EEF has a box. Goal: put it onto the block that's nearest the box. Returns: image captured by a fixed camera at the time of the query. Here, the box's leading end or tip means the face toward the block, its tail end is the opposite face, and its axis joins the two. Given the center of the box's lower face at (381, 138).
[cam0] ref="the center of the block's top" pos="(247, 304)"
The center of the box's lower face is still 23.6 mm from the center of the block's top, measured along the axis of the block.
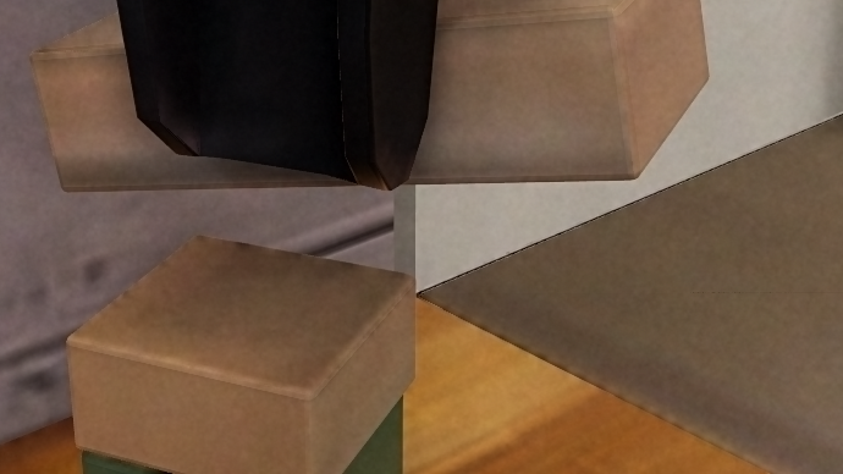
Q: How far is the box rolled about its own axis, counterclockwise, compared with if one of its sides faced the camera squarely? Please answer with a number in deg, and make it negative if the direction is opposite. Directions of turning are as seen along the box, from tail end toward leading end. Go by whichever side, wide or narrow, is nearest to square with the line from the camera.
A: -27

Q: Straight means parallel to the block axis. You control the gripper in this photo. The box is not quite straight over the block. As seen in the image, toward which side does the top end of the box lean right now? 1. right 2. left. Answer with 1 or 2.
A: 2

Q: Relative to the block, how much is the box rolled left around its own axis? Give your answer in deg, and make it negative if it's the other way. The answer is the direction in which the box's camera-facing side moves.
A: 0

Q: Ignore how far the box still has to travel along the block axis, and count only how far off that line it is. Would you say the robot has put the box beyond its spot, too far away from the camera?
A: No

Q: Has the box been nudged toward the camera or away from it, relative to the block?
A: Toward it

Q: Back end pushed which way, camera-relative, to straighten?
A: Toward the camera.

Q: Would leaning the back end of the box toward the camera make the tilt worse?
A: No
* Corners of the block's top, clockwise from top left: (59, 338), (196, 230), (421, 272), (311, 396)
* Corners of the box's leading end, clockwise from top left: (59, 195), (201, 107), (712, 80), (639, 183)
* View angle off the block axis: 62°
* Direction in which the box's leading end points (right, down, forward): [0.18, 0.95, 0.26]
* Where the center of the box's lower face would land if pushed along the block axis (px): (382, 347)
